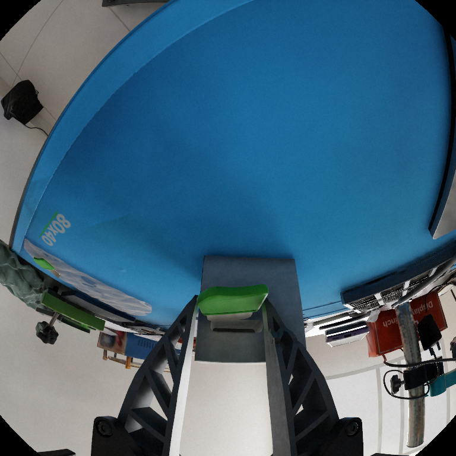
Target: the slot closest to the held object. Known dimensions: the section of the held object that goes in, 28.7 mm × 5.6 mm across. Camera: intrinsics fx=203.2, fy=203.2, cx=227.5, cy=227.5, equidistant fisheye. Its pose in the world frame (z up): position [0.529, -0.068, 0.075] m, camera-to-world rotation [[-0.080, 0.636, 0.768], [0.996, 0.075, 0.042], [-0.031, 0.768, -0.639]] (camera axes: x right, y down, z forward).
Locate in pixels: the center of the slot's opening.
(237, 326)
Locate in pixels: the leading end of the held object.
(229, 320)
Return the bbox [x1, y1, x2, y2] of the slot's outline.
[210, 318, 263, 332]
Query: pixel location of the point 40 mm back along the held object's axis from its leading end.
(231, 297)
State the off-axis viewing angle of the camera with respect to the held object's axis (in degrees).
14 degrees
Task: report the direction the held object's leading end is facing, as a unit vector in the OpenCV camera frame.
[-0.02, 0.64, 0.77]
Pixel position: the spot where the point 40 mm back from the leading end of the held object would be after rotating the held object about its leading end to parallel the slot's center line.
(234, 297)
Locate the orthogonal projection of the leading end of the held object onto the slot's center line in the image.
(237, 325)
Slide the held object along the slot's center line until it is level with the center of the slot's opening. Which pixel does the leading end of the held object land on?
(229, 320)
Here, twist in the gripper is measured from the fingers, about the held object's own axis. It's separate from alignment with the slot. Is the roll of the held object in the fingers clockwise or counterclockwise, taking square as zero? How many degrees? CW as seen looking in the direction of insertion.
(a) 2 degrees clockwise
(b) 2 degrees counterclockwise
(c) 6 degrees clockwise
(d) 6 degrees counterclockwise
d
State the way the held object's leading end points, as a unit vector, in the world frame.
[1.00, 0.06, 0.01]
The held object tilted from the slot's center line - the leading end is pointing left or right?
Right
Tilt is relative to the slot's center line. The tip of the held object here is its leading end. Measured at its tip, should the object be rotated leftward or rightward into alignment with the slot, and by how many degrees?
Leftward, 2°
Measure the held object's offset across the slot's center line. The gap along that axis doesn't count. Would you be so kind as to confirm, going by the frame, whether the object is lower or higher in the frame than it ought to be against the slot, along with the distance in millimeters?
Higher, 3.4 mm
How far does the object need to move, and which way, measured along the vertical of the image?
3.4 mm toward the bottom
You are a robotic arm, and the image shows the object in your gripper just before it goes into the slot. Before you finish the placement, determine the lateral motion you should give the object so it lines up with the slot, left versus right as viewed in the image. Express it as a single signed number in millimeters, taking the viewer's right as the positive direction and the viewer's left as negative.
+4.6 mm
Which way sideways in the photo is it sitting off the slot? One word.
left
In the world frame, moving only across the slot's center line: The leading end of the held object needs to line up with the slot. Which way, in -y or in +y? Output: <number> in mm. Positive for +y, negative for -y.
4.7
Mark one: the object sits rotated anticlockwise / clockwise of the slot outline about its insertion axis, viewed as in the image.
anticlockwise
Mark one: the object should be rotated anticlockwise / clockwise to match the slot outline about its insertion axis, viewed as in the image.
clockwise
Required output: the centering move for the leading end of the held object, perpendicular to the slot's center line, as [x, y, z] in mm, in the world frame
[-0.2, 4.7, 3.3]
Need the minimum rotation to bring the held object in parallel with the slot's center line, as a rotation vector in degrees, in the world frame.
[0, 0, -2]
